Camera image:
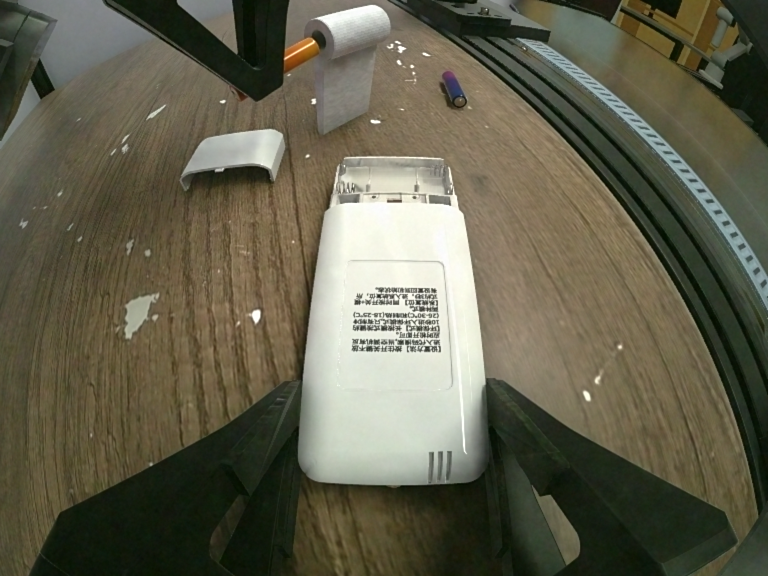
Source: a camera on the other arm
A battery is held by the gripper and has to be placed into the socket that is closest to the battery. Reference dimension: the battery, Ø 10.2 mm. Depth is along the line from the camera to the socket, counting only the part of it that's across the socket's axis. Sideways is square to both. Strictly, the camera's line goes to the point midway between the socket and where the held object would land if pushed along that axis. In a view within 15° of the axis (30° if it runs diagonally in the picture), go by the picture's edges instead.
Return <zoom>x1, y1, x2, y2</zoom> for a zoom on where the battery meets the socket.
<zoom>270, 0, 370, 100</zoom>
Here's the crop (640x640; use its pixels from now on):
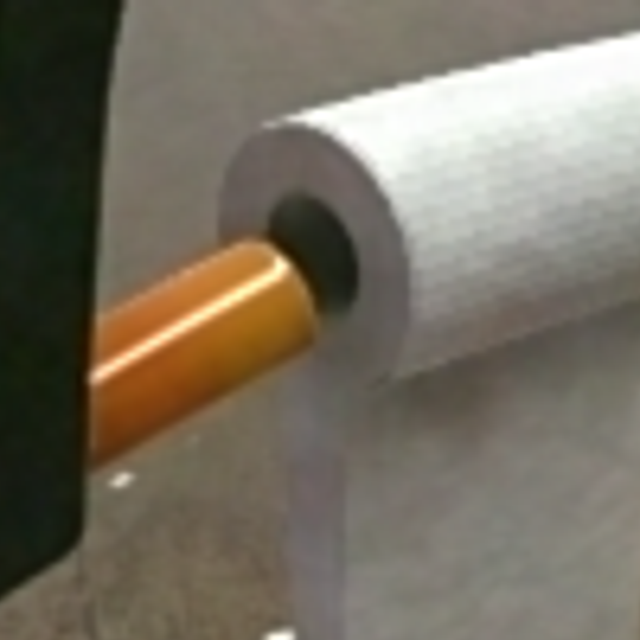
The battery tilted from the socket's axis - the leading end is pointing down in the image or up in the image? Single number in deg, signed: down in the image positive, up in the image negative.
-8
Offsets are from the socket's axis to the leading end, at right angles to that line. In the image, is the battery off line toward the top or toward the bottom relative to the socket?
Toward the bottom
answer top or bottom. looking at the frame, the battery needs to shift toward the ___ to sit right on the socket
top
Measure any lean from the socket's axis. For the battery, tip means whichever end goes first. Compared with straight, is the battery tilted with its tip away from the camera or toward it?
It's tilted with its tip toward the camera.
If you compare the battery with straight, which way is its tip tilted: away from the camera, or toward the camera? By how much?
Toward the camera, 8 degrees
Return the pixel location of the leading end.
(279, 295)
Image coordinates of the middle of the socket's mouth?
(310, 259)
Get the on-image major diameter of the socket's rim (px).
135 px
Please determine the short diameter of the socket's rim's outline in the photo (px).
87 px
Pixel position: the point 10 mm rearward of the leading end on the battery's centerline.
(169, 355)
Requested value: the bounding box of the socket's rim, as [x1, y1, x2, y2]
[264, 193, 358, 323]
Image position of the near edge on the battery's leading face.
(311, 285)
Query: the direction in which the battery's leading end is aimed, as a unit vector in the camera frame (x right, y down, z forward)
[0.71, -0.67, 0.19]
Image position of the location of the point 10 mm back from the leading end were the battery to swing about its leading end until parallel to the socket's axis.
(169, 335)
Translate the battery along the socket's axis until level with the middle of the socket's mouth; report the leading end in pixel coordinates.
(316, 282)
